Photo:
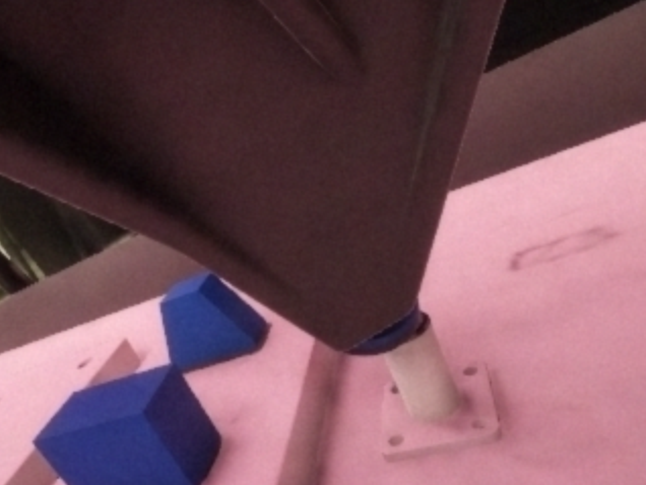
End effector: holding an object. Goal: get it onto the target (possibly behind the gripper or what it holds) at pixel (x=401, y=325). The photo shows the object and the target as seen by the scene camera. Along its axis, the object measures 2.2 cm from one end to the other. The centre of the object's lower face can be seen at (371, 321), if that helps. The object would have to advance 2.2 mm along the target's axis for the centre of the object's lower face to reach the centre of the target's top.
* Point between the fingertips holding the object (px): (369, 287)
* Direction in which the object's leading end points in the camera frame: [0.27, 0.74, 0.62]
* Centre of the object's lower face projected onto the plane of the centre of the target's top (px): (376, 333)
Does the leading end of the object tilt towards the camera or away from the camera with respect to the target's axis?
Away
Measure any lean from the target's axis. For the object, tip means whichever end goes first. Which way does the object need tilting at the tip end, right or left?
Right
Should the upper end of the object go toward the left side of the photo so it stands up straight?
Yes
